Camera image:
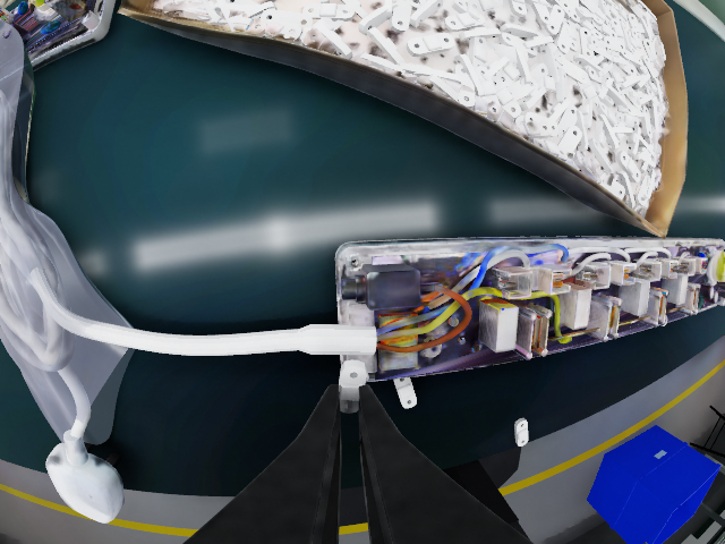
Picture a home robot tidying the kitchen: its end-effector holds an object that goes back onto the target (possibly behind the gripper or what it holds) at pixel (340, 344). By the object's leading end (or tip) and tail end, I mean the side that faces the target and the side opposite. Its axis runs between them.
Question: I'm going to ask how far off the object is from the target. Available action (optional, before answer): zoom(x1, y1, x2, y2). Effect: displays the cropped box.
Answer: zoom(280, 320, 440, 480)
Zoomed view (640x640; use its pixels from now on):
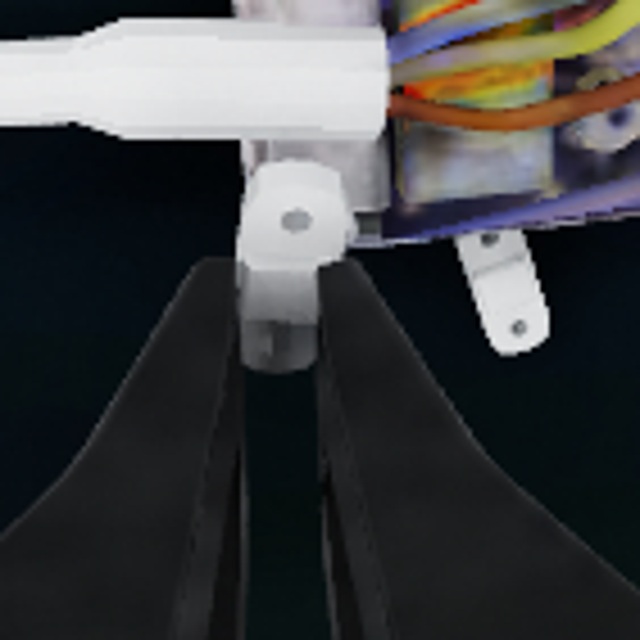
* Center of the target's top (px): [243, 100]
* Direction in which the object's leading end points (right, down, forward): [-0.04, -0.42, 0.91]
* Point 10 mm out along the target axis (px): [250, 140]
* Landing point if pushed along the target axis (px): [262, 152]

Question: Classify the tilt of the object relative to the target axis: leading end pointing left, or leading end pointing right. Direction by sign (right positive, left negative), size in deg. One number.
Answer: 7

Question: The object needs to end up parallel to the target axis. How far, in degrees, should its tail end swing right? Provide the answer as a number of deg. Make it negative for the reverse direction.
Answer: 7

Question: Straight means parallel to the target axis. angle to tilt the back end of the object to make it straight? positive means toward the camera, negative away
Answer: +15°

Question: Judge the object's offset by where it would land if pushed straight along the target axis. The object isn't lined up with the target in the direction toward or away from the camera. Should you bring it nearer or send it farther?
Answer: Nearer

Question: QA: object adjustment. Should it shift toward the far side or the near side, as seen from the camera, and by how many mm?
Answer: Near side, 5.7 mm
